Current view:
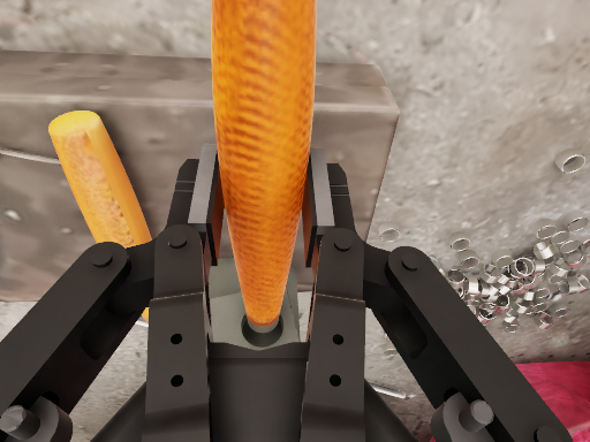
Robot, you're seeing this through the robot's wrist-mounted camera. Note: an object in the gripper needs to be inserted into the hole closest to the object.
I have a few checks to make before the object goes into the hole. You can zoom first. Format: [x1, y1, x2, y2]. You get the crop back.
[220, 230, 340, 350]
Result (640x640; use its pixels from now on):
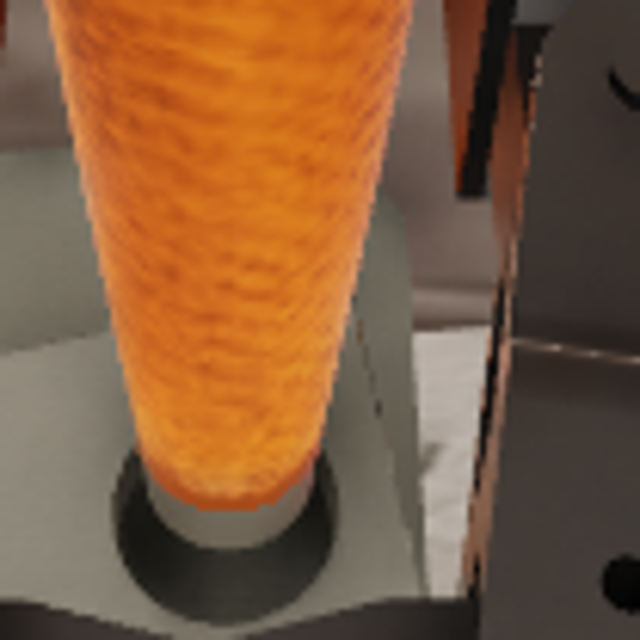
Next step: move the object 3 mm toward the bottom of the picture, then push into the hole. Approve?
Not yet. Swing the object's tail end 12 degrees toward the bottom of the picture, pivoting on its leading end. Then make that move, and guide it straight in.
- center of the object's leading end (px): (229, 477)
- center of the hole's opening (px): (226, 509)
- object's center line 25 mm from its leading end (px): (230, 361)
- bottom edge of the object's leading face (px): (226, 555)
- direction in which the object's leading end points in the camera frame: [-0.06, 0.63, 0.78]
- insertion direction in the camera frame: [-0.07, 0.46, 0.89]
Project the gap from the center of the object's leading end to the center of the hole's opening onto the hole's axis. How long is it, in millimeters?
Can't tell exactly when looking along the axis: probably 0 to 23 mm. A look from the side would help.
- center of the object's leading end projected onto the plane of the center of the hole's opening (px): (229, 484)
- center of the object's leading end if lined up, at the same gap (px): (226, 502)
